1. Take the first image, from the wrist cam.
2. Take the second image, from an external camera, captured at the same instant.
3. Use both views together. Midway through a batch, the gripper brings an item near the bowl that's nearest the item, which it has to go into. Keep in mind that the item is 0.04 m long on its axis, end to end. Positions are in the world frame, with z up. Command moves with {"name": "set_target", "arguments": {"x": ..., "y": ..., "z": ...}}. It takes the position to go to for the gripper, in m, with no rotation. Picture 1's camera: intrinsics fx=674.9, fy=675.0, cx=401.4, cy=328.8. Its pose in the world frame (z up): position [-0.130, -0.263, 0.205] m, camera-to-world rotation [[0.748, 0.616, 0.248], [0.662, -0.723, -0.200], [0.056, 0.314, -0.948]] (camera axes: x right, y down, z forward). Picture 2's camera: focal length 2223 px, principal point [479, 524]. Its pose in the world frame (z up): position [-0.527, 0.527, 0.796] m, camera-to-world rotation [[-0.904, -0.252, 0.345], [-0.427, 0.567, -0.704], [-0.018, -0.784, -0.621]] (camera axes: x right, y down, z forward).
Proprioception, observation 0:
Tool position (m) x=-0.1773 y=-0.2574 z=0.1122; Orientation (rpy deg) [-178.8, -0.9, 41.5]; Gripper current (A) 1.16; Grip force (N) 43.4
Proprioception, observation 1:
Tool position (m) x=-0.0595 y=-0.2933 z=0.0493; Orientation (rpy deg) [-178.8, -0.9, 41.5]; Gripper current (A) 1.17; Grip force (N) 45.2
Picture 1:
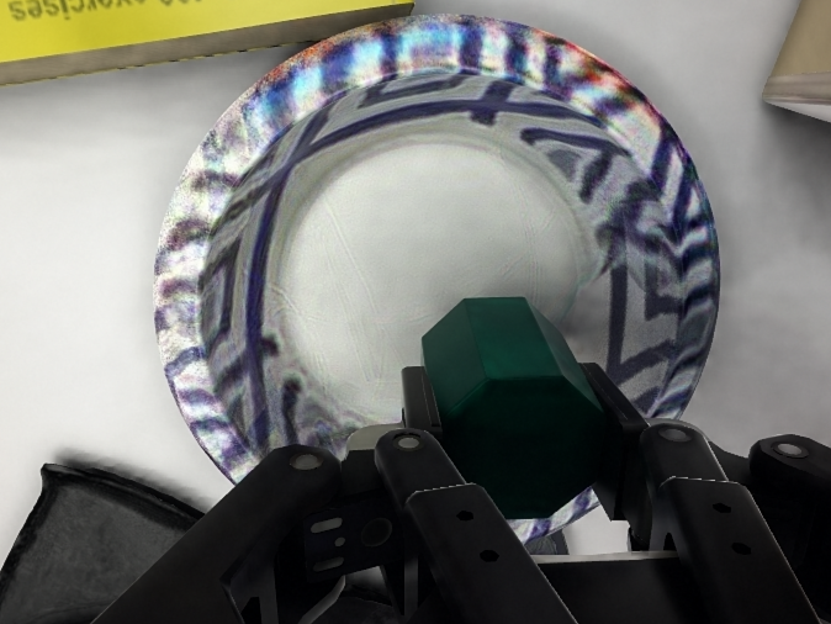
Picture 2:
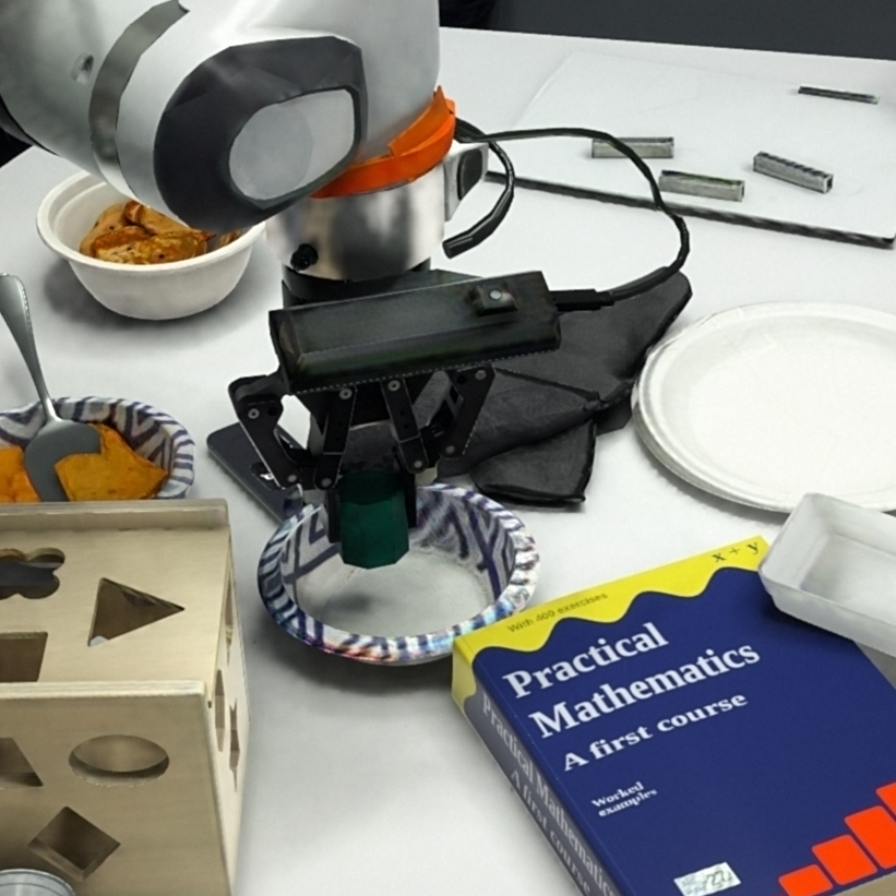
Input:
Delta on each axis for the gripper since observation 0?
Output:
x=0.1178 y=-0.0359 z=-0.0629

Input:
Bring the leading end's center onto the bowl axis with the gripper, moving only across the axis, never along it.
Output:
{"name": "set_target", "arguments": {"x": -0.0734, "y": -0.2951, "z": 0.0493}}

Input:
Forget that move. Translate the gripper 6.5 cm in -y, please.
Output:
{"name": "set_target", "arguments": {"x": -0.0595, "y": -0.3583, "z": 0.0493}}
